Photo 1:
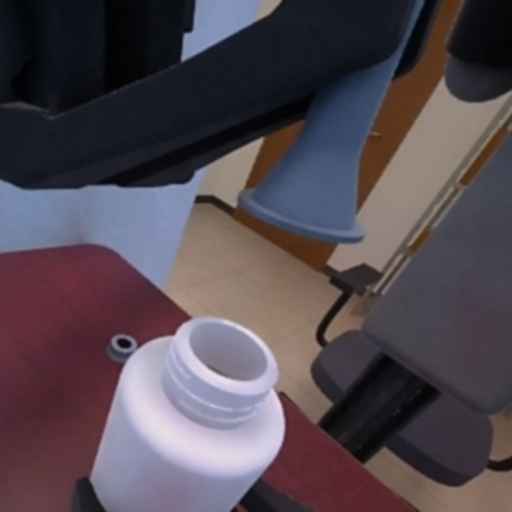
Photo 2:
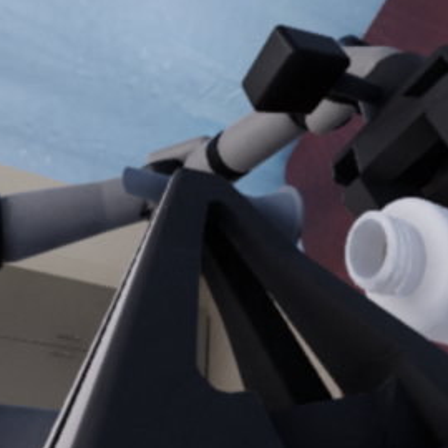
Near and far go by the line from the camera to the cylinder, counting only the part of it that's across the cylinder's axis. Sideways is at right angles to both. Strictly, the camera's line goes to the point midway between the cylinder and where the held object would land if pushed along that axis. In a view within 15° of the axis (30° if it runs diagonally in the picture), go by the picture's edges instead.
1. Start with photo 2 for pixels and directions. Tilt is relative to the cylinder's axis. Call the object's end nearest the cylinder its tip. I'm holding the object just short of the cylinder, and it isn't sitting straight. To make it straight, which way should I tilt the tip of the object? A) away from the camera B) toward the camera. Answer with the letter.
B

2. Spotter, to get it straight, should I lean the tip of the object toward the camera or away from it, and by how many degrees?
Toward the camera, 4.9°

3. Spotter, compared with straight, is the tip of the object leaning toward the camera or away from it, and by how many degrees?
Away from the camera, 4.9°

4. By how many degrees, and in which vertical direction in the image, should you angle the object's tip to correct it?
1.7° down
